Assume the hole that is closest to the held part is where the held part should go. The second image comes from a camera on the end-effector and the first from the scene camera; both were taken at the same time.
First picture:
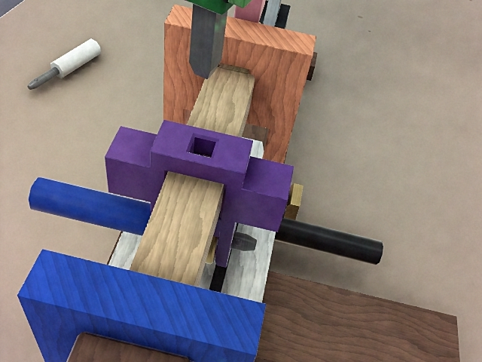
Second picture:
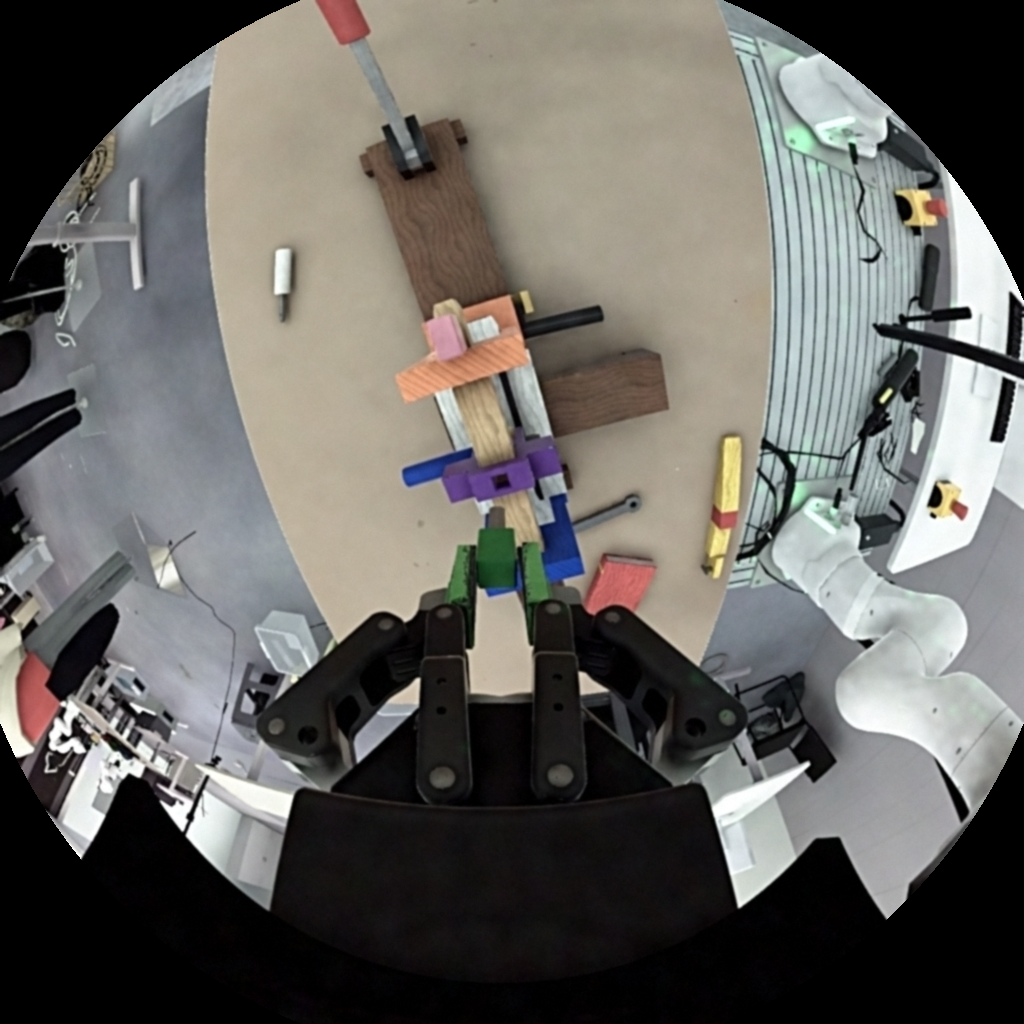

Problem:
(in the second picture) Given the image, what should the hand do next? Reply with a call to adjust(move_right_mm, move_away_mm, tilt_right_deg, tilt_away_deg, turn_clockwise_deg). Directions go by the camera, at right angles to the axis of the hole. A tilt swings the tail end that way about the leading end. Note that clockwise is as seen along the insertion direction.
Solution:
adjust(2.1, 0.0, 0, 0, -16)
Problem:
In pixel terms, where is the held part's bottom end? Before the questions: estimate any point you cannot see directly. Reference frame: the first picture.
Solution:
(204, 73)
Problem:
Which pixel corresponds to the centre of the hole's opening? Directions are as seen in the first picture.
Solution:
(202, 145)
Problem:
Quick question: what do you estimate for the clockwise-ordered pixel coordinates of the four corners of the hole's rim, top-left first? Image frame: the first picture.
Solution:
(194, 134), (217, 139), (212, 156), (187, 151)
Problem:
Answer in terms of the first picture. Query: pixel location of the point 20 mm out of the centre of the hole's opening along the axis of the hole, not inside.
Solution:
(206, 106)
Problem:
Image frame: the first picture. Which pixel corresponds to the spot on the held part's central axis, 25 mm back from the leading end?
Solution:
(210, 6)
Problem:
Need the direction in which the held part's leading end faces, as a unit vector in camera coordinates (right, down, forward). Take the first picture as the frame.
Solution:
[-0.13, 0.64, 0.76]
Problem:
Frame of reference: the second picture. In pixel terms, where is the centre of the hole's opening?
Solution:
(501, 482)
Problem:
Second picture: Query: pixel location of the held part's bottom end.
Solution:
(497, 510)
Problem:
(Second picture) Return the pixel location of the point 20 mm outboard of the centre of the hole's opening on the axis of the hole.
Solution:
(501, 498)
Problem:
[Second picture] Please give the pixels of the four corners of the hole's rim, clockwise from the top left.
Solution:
(491, 477), (506, 472), (511, 486), (496, 490)
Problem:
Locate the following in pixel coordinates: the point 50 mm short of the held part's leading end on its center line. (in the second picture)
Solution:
(496, 572)
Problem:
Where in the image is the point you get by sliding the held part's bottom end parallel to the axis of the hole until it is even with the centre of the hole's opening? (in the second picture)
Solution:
(497, 481)
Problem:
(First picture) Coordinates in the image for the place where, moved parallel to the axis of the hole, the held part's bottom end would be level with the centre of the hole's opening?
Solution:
(198, 143)
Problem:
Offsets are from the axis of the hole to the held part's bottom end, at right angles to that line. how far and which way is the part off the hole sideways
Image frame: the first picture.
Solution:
1.8 mm left
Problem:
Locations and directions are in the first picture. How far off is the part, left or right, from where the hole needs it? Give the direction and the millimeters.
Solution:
1.8 mm left
